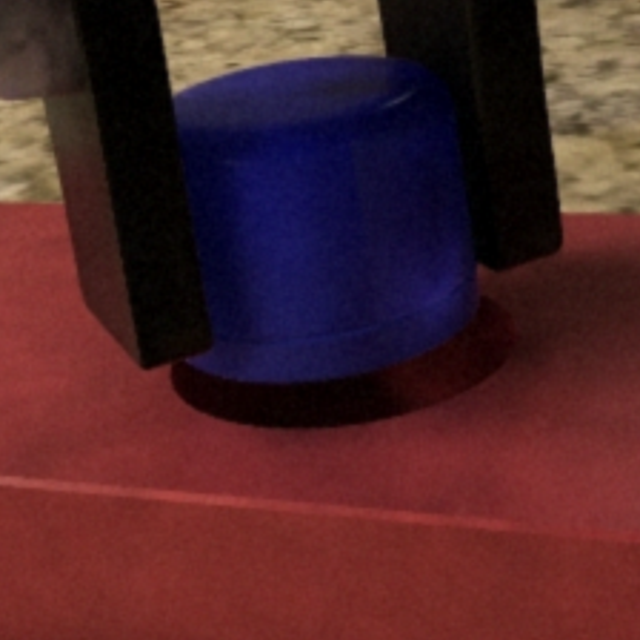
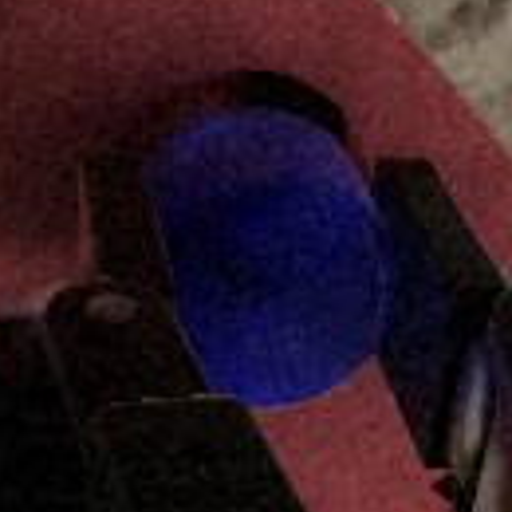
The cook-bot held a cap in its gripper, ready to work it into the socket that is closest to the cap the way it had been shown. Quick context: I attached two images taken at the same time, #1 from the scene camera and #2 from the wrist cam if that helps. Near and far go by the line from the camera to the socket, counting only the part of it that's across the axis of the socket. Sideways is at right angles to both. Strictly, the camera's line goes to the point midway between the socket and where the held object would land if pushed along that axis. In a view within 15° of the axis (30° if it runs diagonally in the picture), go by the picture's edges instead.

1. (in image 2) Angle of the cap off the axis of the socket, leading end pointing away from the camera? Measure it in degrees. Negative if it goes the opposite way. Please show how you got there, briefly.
Leading end at (245, 219)
20 mm back along its center line: (271, 294)
If it were straight, that would be at (269, 293)
The difference has a component of 2.2 px away from the camera
At about 7.62 px/mm, that's 2.2 / 7.62 = 0.3 mm
Its tail end leans asin(0.3 / 20) = 1° that way, so its leading end points towards the camera
=> -1

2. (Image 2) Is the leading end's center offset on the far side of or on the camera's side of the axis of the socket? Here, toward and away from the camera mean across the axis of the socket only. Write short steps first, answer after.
Image 2: leading end at (245, 219), socket at (238, 197)
Image 1: leading end at (327, 316), socket at (343, 348)
Let g be the gap along the axis, d the offset away from image 2's camera, and s the offset to the right in image 2
s ≈ 0.0 mm
In image 2 it looks 2.9 mm out along the axis: 0.43 g + 0.9 d = 2.9
In image 1 it looks 3.3 mm out along the axis: 0.92 g + 0.3 d - 0.27 s = 3.3
Solving: g = 3.0 mm, d = 1.8 mm
=> Far side
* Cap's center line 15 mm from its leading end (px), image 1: (304, 173)
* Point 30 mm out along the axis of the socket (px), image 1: (303, 54)
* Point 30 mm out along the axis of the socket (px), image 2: (274, 308)
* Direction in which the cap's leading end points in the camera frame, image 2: [-0.01, -0.33, 0.94]
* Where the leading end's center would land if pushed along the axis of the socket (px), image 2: (241, 209)
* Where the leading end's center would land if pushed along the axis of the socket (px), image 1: (330, 344)

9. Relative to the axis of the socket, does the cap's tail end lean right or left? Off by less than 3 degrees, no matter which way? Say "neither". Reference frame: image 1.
neither

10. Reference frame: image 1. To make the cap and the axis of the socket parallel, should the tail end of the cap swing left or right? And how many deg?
1 degree right
